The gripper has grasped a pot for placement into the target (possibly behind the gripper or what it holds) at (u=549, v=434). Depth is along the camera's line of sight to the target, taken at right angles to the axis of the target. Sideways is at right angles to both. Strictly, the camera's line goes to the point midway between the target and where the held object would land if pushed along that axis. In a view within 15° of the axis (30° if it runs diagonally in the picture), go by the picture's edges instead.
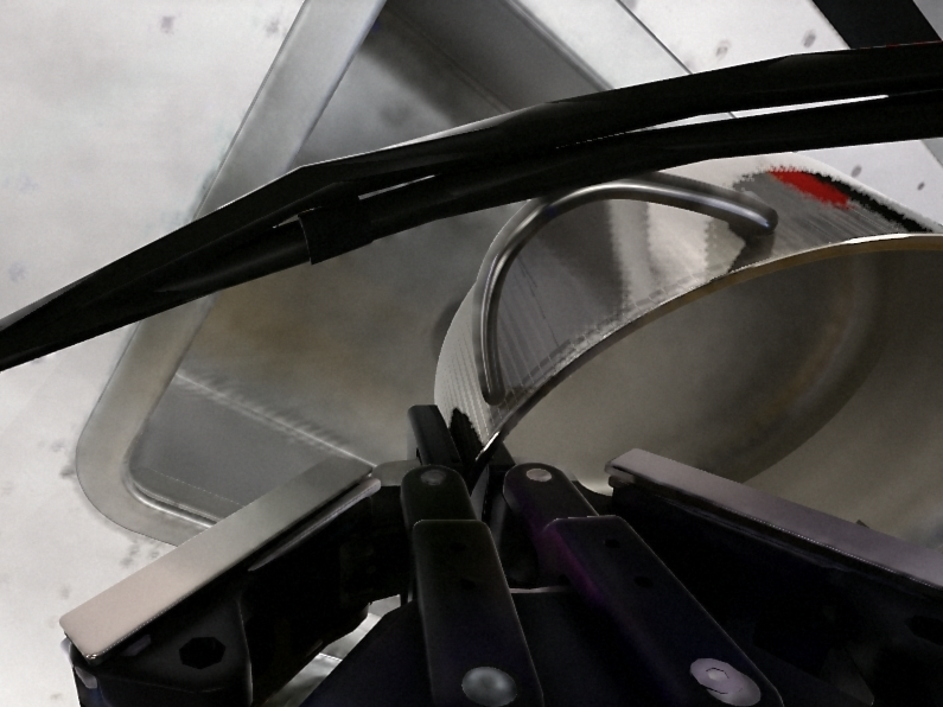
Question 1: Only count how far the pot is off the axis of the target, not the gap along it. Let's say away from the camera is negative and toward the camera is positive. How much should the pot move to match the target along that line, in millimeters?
-12.1 mm
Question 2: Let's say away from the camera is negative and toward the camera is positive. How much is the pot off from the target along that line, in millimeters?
+12.1 mm
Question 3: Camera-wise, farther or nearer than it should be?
Nearer
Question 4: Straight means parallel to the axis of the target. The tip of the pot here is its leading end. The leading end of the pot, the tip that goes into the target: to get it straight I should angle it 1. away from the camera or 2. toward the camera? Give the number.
1
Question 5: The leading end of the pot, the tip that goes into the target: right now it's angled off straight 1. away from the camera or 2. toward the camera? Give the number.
2
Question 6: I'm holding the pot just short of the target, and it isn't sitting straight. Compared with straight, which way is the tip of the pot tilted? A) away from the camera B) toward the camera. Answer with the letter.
B
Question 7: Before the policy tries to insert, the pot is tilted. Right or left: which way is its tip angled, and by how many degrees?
Right, 11 degrees
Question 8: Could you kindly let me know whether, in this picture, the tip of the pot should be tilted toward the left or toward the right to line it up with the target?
The tip should be tilted toward the left.
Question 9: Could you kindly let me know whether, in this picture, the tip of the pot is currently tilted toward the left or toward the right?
The tip is tilted toward the right.
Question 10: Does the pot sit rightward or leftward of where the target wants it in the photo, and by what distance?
Rightward, 34.9 mm
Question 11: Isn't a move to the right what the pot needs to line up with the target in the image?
No
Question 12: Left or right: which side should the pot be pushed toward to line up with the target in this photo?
left
